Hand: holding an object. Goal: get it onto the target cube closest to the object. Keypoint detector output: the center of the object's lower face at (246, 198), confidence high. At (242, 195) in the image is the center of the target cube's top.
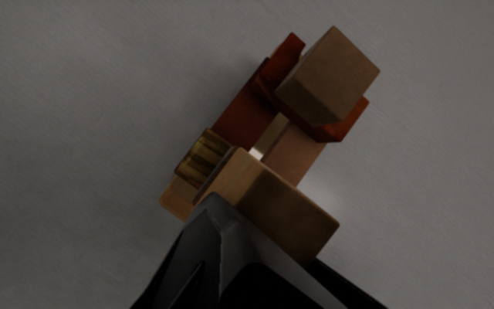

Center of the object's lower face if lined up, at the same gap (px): (244, 198)
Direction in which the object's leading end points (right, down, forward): [-0.23, -0.21, 0.95]
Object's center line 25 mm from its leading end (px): (267, 235)
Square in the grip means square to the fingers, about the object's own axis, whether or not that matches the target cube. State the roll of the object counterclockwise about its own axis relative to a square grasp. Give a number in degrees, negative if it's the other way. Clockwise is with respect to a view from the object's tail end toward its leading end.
-0.9
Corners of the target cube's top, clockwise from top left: (235, 144), (292, 187), (249, 245), (190, 204)
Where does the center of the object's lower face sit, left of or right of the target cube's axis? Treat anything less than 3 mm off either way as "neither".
neither
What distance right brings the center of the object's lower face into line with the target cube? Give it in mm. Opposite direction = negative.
-0.6
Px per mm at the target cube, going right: 2.5
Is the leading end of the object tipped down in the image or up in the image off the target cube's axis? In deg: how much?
Up, 11.6°
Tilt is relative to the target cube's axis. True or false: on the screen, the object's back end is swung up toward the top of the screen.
False
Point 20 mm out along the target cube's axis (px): (249, 207)
